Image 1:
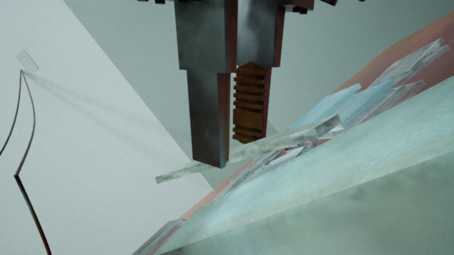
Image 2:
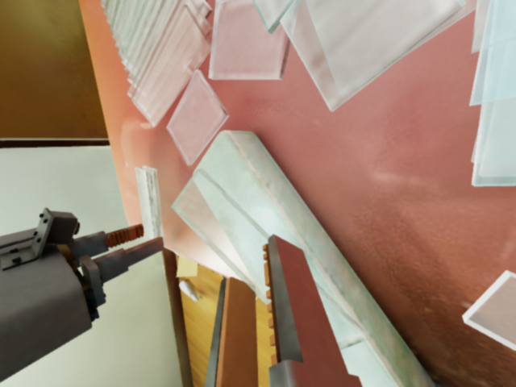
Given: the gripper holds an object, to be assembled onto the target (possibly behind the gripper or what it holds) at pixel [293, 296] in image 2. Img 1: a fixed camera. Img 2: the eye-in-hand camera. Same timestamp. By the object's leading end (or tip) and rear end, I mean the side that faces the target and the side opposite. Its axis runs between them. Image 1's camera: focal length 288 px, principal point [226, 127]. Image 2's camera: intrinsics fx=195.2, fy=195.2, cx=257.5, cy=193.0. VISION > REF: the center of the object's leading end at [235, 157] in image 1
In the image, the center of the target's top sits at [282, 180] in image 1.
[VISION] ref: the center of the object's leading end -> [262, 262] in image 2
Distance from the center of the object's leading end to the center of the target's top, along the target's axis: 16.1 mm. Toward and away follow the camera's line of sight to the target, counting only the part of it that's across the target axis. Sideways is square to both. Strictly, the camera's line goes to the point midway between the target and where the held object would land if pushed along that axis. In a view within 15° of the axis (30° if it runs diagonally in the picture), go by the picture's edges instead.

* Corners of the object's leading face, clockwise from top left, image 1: [157, 183], [189, 168], [341, 122], [319, 138]
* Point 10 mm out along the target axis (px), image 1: [266, 160]
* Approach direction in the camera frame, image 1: [0.62, 0.78, -0.01]
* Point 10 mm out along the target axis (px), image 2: [284, 309]
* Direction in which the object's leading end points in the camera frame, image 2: [0.32, -0.27, 0.91]
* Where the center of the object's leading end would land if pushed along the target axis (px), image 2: [280, 247]
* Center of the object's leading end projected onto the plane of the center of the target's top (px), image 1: [256, 184]
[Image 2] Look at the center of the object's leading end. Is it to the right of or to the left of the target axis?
Left
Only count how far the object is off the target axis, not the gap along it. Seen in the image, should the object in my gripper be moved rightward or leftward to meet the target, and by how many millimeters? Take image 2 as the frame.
Rightward, 21 mm
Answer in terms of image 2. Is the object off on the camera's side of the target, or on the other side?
the camera's side
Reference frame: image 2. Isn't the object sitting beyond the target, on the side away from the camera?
No
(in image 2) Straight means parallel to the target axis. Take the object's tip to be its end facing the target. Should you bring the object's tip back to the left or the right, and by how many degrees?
The right, 15°
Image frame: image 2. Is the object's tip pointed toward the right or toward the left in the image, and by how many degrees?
Toward the left, 15°
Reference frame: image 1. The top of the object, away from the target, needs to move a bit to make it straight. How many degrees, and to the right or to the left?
18° to the left
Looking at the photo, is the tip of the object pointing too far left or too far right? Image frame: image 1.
It's pointing too far left.
